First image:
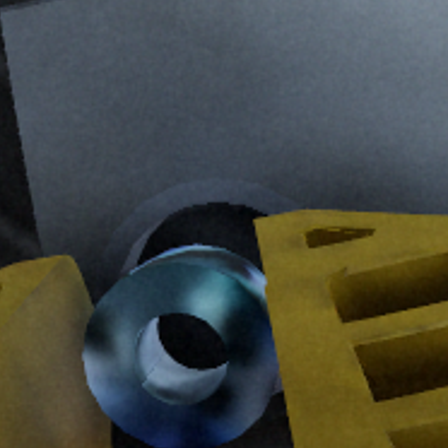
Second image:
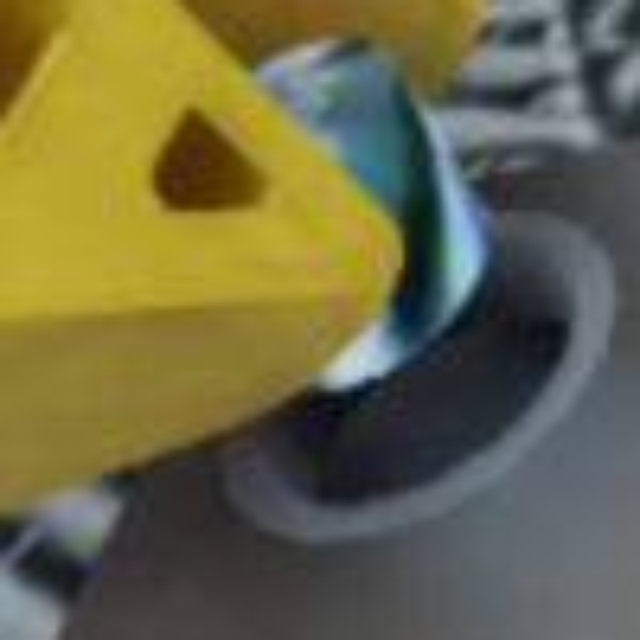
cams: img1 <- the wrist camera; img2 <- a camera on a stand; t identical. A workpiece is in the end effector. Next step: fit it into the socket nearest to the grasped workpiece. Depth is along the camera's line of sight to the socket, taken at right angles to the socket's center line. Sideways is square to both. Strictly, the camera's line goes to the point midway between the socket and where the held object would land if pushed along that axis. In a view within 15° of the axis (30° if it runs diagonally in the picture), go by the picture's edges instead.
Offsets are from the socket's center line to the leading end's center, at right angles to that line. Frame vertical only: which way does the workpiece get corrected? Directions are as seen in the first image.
Toward the top
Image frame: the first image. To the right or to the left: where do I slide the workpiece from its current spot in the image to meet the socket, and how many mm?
To the right, 1 mm
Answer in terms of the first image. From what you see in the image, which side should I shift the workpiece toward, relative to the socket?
The right
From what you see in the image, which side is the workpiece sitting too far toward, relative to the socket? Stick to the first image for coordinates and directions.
The left
